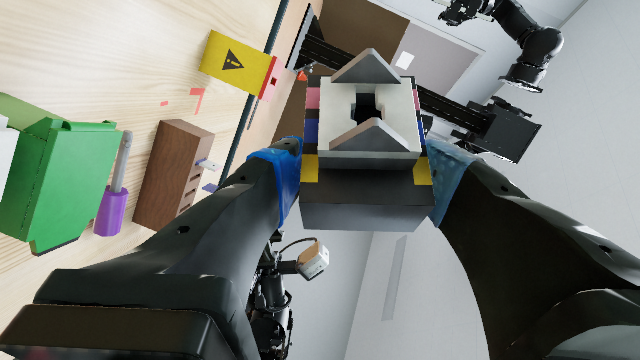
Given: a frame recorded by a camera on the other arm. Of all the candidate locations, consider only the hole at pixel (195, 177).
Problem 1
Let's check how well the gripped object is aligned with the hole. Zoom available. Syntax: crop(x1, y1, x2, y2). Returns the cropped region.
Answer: crop(150, 140, 250, 240)
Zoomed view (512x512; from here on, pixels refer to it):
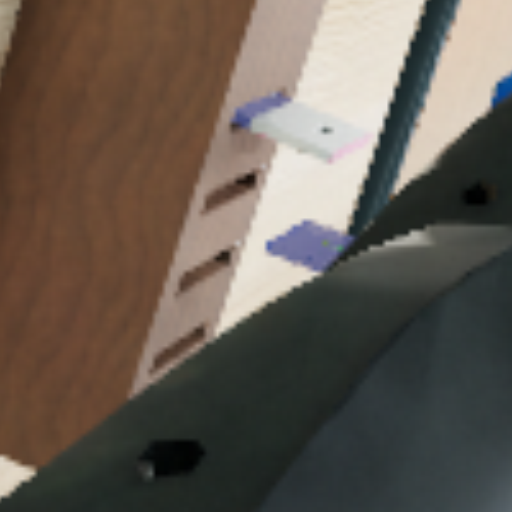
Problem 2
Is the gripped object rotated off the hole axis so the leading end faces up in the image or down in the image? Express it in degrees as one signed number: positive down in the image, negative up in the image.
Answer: 3
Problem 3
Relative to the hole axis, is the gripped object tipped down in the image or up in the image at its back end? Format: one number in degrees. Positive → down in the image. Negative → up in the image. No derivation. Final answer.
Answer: -3
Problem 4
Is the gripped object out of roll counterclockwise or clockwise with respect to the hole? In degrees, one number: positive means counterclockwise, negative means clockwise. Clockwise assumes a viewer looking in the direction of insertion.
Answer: -1
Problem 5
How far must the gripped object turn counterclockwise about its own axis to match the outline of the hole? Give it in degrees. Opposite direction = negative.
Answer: 1
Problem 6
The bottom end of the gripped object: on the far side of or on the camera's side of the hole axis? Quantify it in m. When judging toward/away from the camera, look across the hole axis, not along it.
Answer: Can't tell exactly from this view: probably between 0.0010 m to the far side and 0.0180 m to the far side. I'd look again from closer, or from another side.
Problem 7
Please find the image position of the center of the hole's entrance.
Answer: [231, 191]
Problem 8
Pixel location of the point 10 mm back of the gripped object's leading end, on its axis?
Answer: [320, 247]
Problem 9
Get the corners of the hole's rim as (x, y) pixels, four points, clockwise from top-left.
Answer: [208, 193], [259, 168], [252, 189], [201, 216]
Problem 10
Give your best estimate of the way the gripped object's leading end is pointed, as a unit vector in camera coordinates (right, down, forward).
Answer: [-0.94, -0.35, -0.04]
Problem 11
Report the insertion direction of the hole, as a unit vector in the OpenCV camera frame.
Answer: [-0.92, -0.40, -0.04]
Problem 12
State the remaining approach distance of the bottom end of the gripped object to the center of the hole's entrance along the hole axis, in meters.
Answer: 0.0146 m
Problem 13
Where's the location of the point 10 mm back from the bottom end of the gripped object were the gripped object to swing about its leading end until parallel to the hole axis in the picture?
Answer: [319, 249]
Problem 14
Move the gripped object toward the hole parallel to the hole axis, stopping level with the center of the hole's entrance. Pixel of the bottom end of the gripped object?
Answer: [234, 213]
